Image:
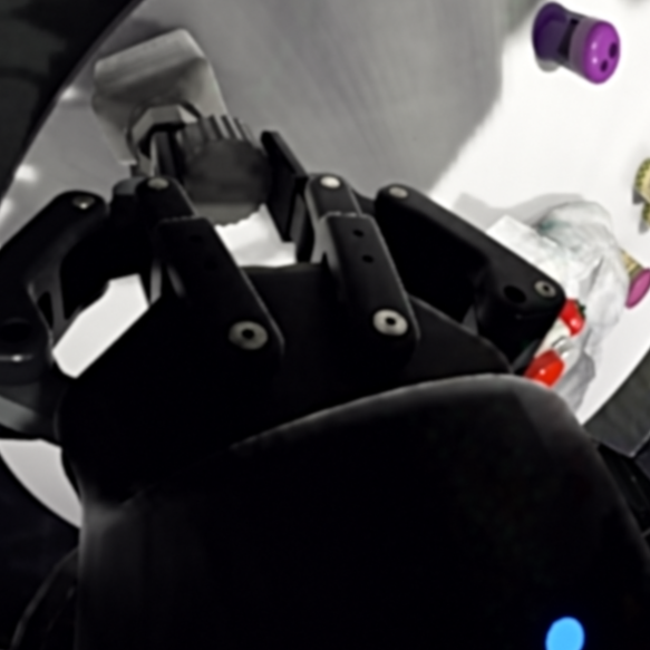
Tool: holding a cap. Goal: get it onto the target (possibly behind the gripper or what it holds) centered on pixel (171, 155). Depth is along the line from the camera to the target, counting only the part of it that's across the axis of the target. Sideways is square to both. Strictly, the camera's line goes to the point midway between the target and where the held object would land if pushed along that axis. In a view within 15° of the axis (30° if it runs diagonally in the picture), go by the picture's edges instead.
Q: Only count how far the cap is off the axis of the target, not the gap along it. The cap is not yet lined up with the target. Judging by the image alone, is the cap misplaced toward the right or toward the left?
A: Toward the right
